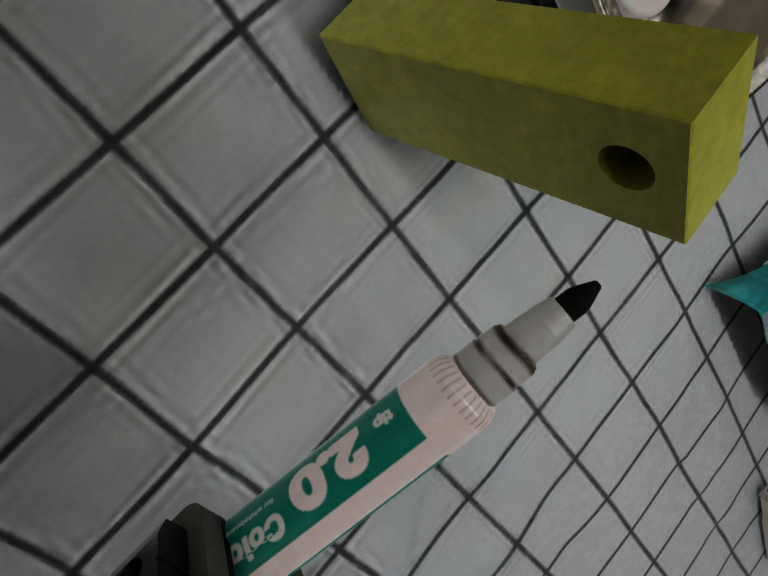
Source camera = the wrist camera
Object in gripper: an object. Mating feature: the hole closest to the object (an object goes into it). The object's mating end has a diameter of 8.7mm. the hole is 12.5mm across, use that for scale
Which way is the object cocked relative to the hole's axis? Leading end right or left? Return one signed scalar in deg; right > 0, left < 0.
15

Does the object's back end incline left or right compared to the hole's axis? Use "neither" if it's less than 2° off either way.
Left

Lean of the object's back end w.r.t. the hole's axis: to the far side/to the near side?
Far side

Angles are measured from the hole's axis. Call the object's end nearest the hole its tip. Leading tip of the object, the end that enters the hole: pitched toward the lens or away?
Toward the lens

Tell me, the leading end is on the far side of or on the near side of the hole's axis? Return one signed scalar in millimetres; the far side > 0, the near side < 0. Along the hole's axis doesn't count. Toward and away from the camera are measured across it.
-6.5

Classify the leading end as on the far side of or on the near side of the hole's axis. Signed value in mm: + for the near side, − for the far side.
6.5
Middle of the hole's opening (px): [625, 168]
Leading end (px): [599, 283]
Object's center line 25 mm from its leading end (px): [489, 368]
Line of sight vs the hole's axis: 56°
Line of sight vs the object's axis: 82°
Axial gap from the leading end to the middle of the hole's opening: 27.0 mm
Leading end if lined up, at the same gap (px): [549, 267]
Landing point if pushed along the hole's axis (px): [678, 176]
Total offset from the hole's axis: 11.0 mm
